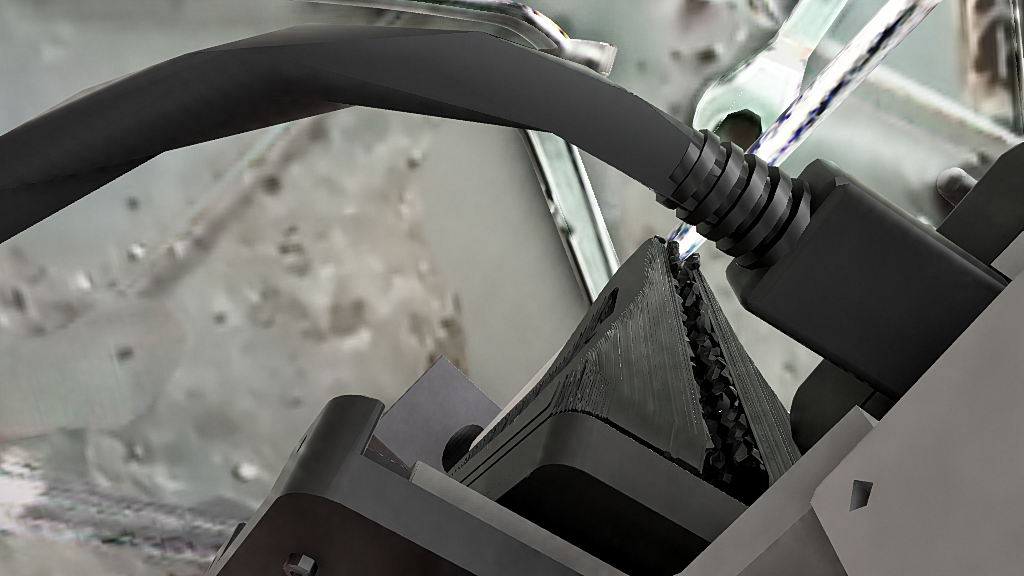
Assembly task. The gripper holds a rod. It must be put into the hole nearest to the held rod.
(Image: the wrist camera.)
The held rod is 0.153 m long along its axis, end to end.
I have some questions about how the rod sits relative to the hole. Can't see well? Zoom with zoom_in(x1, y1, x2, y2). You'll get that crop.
zoom_in(410, 390, 530, 510)
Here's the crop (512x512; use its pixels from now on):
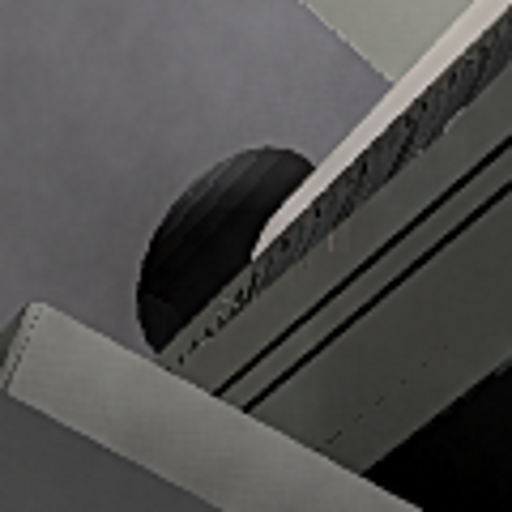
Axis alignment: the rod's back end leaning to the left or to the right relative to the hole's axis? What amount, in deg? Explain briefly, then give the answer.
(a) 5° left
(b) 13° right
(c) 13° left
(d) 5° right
Leading end at (300, 260)
10 mm back along its center line: (378, 179)
If it were straight, that would be at (348, 213)
The difference has a component of 33.3 px to the right
At about 15.4 px/mm, that's 33.3 / 15.4 = 2.2 mm
Its back end leans asin(2.2 / 10) = 13° that way, so its leading end points to the left
Answer: b
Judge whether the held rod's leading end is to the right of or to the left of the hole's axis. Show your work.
Leading end at (300, 260), hole at (235, 256)
Gap along the axis ≈ 6.6 mm
Pushed straight in, it lands at (271, 289)
Its miss has a component of 37.2 px to the right
Scale that way ≈ 14.68 px/mm
Offset = 37.2 / 14.68 = 2.5 mm
Answer: right
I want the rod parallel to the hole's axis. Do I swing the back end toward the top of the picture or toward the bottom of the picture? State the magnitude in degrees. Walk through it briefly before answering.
Leading end at (300, 260)
10 mm back along its center line: (378, 179)
If it were straight, that would be at (348, 213)
The difference has a component of 40.2 px toward the top of the picture
At about 15.48 px/mm, that's 40.2 / 15.48 = 2.6 mm
Its back end leans asin(2.6 / 10) = 15° that way, so its leading end points toward the bottom of the picture
Answer: down, 15°
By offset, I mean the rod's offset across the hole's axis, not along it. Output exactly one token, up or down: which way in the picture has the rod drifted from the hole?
down
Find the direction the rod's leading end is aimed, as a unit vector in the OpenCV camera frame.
[-0.51, 0.62, 0.60]
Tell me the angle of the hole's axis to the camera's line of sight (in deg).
23°
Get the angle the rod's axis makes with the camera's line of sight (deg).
44°
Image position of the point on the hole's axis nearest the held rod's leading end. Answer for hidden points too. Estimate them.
(263, 226)
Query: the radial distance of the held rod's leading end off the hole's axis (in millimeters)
3.2 mm
